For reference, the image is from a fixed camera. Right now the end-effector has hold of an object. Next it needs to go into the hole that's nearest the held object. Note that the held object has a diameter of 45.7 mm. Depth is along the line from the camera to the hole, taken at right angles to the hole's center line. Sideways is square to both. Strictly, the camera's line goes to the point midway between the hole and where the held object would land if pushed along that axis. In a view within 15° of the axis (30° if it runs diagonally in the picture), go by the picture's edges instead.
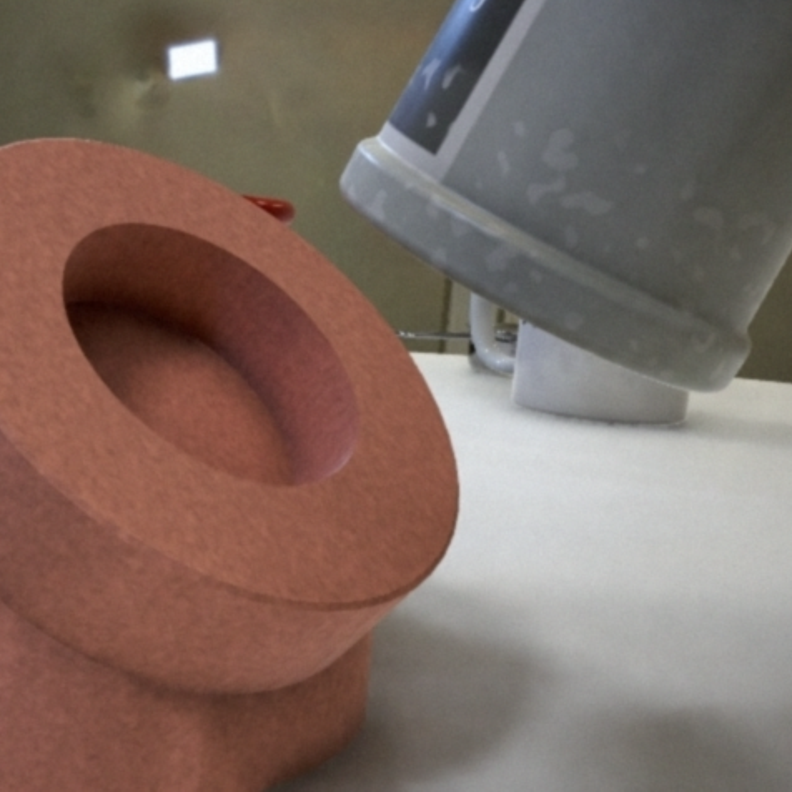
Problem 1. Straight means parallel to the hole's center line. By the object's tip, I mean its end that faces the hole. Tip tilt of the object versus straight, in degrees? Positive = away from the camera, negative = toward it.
-16°
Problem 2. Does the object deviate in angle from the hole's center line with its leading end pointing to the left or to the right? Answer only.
Right
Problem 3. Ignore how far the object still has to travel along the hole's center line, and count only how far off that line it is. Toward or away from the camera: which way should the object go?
Away from the camera
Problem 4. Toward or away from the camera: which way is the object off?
Toward the camera
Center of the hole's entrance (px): (217, 346)
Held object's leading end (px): (525, 286)
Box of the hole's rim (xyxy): [63, 223, 358, 485]
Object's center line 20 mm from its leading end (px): (623, 115)
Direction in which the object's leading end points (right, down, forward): [-0.43, 0.85, 0.31]
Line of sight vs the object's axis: 82°
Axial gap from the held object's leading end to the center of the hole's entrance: 46.3 mm
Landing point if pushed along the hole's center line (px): (287, 533)
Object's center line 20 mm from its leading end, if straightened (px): (659, 147)
